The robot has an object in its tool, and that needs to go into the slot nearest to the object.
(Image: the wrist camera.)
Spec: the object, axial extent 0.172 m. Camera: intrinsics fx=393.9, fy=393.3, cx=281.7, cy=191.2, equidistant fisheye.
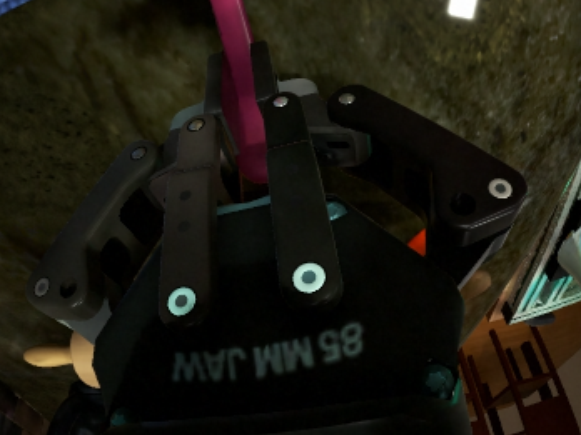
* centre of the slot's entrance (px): [249, 198]
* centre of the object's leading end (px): [267, 182]
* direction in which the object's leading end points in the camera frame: [0.16, 0.74, 0.65]
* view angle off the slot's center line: 50°
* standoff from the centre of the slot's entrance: 4 mm
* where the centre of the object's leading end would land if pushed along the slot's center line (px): [268, 188]
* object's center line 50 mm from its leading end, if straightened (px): [245, 87]
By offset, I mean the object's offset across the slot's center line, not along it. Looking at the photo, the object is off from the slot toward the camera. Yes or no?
No
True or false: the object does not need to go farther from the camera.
True
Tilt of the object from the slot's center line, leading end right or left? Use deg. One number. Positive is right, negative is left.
1
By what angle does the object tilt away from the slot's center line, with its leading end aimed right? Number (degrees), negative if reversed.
1
